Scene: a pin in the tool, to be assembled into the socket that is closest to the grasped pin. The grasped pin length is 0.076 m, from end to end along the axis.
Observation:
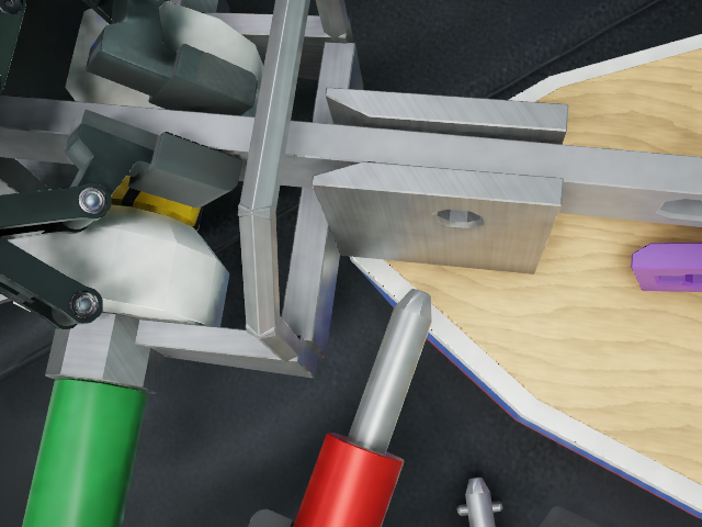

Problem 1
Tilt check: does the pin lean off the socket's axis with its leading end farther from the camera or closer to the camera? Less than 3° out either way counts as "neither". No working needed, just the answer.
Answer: Closer

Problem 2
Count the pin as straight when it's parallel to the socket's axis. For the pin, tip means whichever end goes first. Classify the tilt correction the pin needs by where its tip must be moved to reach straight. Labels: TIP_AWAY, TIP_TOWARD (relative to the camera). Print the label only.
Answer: TIP_AWAY

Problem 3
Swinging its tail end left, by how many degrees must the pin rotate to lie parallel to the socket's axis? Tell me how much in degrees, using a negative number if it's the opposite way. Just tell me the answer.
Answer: -13

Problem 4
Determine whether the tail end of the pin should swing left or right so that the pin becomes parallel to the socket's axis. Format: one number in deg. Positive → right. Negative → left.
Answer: +13

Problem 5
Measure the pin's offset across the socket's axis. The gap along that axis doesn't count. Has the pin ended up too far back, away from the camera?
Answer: No

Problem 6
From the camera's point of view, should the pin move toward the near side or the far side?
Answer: Toward the far side.

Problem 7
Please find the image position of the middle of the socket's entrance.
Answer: (458, 218)

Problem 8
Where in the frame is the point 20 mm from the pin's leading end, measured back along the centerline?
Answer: (388, 383)

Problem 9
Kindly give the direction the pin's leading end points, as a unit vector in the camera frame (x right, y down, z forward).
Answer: [0.34, -0.93, 0.12]

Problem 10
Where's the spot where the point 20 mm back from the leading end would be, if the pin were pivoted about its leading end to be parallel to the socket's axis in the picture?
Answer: (409, 388)

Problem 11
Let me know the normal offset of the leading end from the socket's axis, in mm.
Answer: 6.4

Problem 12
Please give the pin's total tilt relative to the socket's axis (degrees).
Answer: 14
